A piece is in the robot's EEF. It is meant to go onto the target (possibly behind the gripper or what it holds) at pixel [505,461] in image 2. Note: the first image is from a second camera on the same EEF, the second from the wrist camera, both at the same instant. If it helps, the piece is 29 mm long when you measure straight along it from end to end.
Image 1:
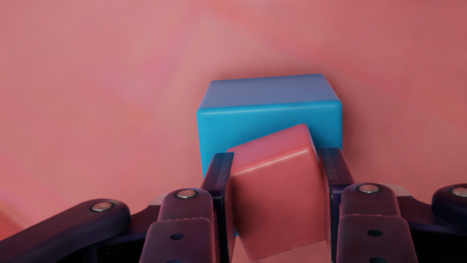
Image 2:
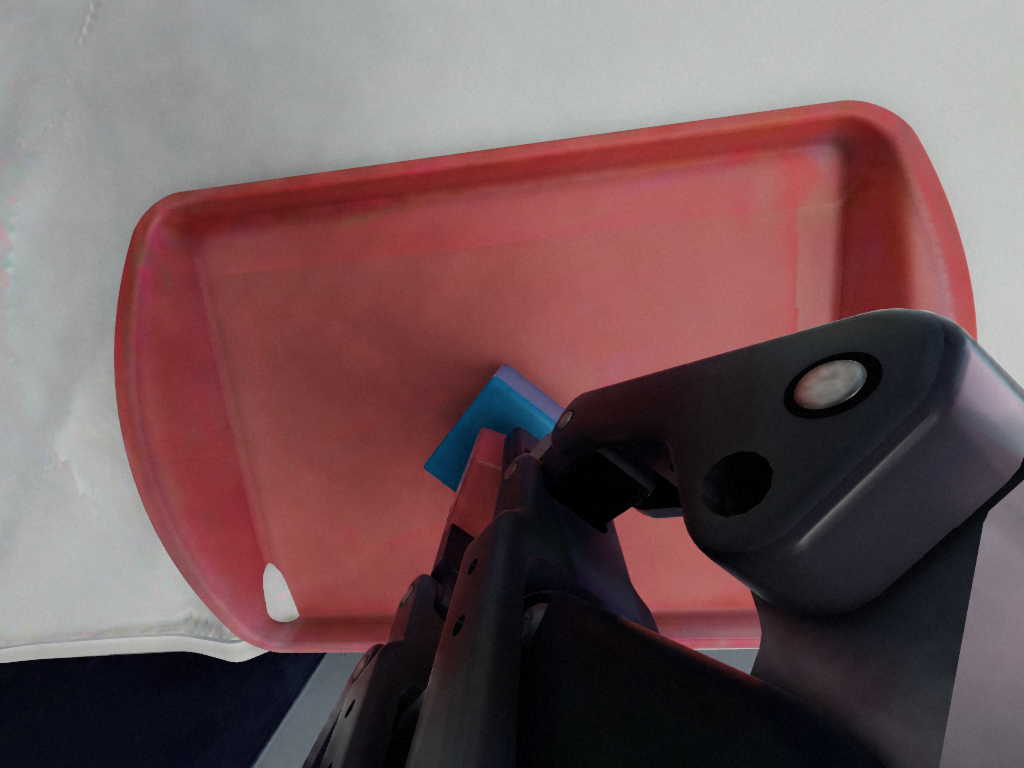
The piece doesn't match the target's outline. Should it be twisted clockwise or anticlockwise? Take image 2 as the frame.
clockwise
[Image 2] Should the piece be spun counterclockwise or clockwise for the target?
Clockwise
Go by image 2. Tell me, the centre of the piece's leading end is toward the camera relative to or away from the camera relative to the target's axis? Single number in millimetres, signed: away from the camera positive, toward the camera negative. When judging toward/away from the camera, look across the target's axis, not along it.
2.8
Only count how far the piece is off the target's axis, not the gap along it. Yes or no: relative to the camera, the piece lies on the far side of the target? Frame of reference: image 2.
Yes
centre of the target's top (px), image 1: [271, 174]
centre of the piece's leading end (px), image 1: [279, 173]
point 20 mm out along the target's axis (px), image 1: [273, 199]
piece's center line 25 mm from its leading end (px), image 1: [279, 201]
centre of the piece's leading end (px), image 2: [503, 470]
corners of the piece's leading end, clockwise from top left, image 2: [481, 425], [551, 450], [524, 513], [456, 490]
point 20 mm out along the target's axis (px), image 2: [499, 483]
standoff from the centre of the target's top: 2.6 mm
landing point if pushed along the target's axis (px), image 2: [504, 467]
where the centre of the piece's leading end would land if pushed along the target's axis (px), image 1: [278, 170]
